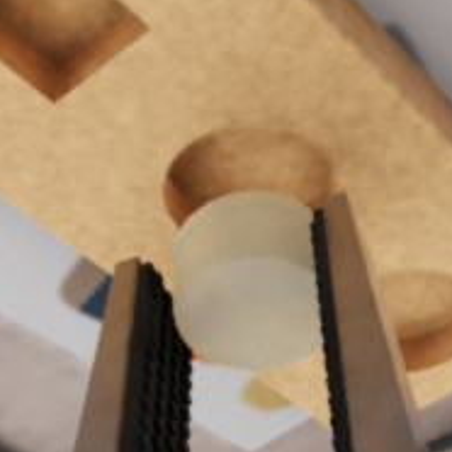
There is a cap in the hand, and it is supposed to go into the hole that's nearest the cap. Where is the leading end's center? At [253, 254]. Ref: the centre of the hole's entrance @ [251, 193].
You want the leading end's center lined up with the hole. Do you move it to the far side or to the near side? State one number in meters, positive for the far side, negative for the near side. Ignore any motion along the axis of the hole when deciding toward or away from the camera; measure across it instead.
-0.0001
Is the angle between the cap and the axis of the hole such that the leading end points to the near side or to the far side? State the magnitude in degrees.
far side, 6°
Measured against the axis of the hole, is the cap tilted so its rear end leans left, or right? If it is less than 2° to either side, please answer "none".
none
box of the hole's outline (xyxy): [163, 124, 340, 254]
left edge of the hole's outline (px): [163, 196]
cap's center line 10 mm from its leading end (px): [255, 290]
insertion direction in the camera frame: [-0.04, -0.68, 0.73]
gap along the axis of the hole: 0.0169 m
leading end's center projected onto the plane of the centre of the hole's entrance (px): [250, 193]
